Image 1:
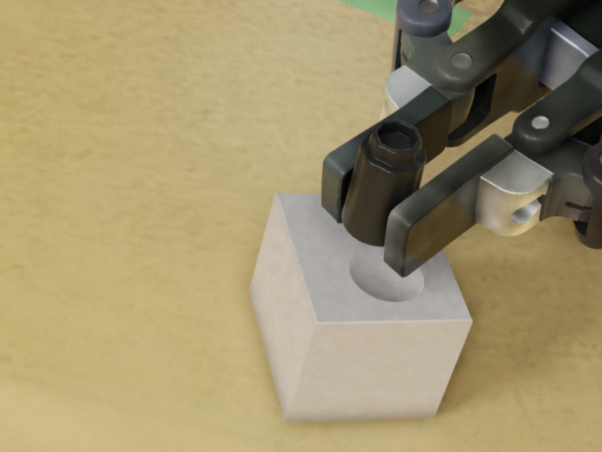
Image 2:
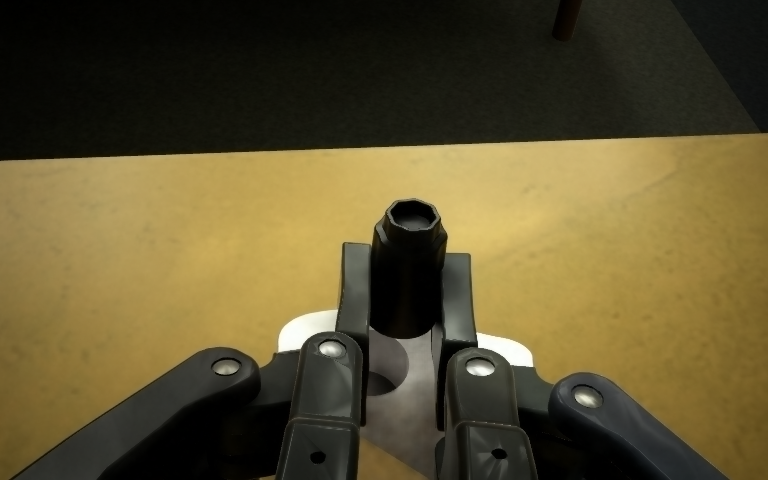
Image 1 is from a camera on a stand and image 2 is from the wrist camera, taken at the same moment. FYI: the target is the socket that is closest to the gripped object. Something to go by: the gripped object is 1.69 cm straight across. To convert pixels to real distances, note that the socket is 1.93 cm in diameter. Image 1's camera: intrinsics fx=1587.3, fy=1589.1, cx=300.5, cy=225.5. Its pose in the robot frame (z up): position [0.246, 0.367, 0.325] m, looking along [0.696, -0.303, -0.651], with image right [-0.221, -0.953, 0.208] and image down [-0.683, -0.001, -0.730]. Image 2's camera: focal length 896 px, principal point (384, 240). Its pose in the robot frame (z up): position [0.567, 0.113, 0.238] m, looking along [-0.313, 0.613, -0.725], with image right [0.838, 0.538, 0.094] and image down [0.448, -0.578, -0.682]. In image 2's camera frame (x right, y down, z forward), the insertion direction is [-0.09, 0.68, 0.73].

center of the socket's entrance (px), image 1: (386, 274)
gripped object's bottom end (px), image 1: (375, 221)
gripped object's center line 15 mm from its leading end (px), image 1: (386, 178)
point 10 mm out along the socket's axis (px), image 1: (396, 245)
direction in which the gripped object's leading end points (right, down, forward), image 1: [-0.14, 0.68, 0.72]
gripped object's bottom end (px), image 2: (400, 313)
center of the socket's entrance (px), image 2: (369, 361)
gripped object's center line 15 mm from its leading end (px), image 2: (406, 264)
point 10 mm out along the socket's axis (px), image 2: (372, 336)
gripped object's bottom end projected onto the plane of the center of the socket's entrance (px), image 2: (393, 352)
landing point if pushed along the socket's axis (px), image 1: (361, 265)

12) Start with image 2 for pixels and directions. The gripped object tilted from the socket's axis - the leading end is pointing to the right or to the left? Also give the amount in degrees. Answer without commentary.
1 deg right

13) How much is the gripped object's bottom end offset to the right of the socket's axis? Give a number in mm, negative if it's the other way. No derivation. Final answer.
5.4

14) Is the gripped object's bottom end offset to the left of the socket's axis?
no

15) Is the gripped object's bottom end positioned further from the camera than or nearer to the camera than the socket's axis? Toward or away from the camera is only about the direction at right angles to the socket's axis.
further

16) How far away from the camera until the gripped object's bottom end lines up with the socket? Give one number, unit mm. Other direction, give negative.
-4.0

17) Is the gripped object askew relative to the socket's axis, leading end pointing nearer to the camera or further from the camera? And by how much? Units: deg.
6 deg nearer

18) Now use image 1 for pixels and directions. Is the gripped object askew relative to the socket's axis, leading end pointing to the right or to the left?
right

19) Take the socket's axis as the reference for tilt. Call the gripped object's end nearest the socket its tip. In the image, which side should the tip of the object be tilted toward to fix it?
Left

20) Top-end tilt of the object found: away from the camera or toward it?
The top end is tilted 6° toward the camera.

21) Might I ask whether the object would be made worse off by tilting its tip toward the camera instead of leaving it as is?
No

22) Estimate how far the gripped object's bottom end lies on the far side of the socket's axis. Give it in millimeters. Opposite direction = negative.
0.1
